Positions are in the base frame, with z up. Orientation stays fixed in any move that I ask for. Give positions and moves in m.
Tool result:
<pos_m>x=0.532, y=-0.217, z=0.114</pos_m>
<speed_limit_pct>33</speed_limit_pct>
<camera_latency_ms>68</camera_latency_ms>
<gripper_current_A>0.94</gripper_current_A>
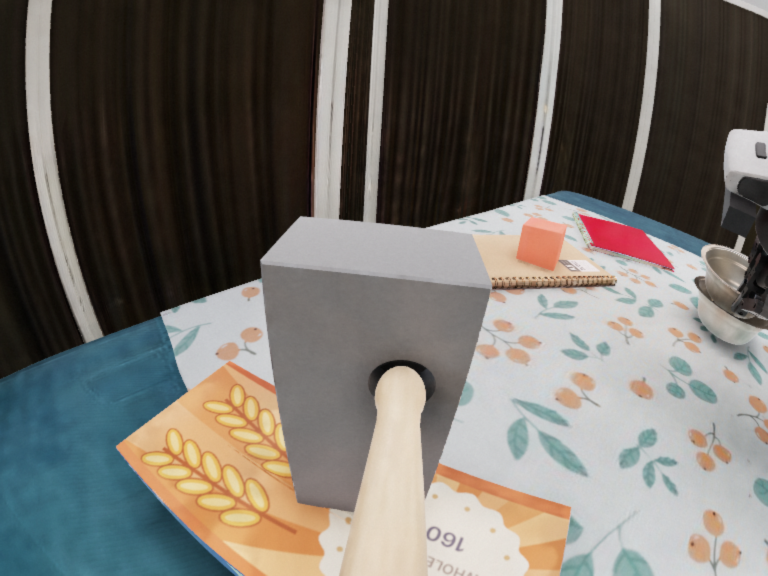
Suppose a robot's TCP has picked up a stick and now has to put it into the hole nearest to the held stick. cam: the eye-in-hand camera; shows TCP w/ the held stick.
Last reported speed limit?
33%
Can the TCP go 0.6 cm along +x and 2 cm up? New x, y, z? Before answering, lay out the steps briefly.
Now at x=0.532, y=-0.217, z=0.114
Move by x=0.006, y=0.000, z=0.020
x: 0.532 + 0.006 = 0.538
y: -0.217 + 0.000 = -0.217
z: 0.114 + 0.020 = 0.134
Answer: x=0.538, y=-0.217, z=0.134
